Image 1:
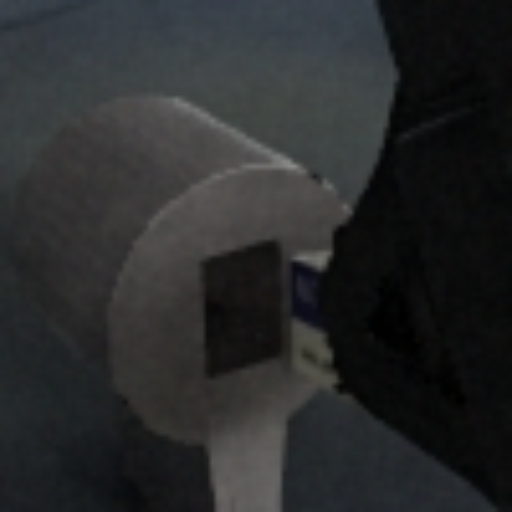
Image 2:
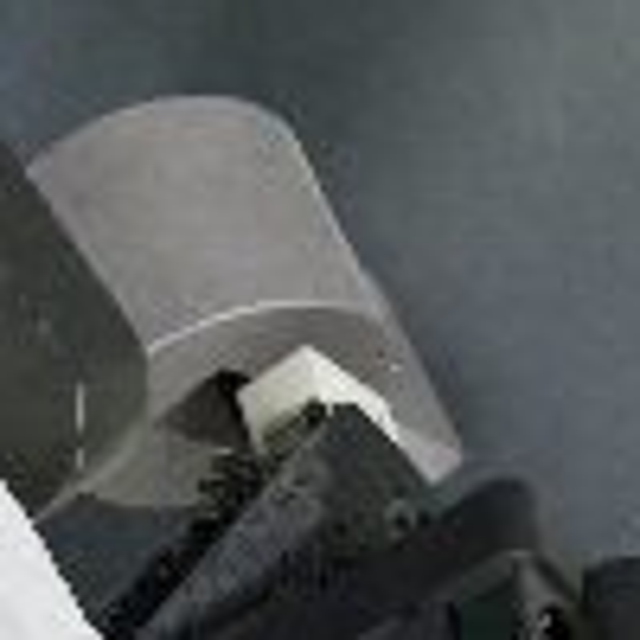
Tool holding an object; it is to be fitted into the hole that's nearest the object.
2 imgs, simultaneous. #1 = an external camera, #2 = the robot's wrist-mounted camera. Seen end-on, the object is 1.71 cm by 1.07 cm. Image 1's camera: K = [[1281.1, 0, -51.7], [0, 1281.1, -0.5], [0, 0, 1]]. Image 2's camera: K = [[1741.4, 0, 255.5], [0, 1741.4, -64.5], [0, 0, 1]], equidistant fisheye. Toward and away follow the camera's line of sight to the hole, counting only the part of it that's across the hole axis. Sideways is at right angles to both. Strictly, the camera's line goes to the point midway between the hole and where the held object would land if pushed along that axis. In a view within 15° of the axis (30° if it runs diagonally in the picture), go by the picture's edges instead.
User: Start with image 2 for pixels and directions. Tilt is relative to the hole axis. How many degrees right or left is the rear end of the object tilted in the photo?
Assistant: 5° left.
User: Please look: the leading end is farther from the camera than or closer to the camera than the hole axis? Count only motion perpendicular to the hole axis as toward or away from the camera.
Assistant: closer
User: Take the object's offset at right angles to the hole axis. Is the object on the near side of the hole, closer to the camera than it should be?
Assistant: Yes
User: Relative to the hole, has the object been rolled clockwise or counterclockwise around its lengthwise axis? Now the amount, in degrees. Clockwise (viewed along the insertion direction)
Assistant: clockwise, 6°
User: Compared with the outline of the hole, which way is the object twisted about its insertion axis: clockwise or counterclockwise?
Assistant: It's twisted clockwise.
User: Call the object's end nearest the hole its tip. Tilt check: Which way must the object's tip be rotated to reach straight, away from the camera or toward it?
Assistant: The tip must be rotated 8° toward the camera.
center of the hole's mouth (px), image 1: x=243, y=308
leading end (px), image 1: x=321, y=308
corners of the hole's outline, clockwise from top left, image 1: x=201, y=259, x=279, y=236, x=283, y=355, x=207, y=380
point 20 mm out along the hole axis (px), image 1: x=329, y=376
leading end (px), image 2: x=311, y=394
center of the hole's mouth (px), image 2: x=234, y=413
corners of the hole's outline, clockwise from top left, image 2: x=147, y=427, x=221, y=367, x=319, y=399, x=247, y=455
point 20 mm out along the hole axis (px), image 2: x=291, y=546
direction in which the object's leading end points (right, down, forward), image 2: [-0.22, -0.57, 0.79]
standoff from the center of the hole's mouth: 4.2 mm
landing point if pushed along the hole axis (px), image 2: x=299, y=367
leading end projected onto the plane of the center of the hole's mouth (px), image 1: x=304, y=295
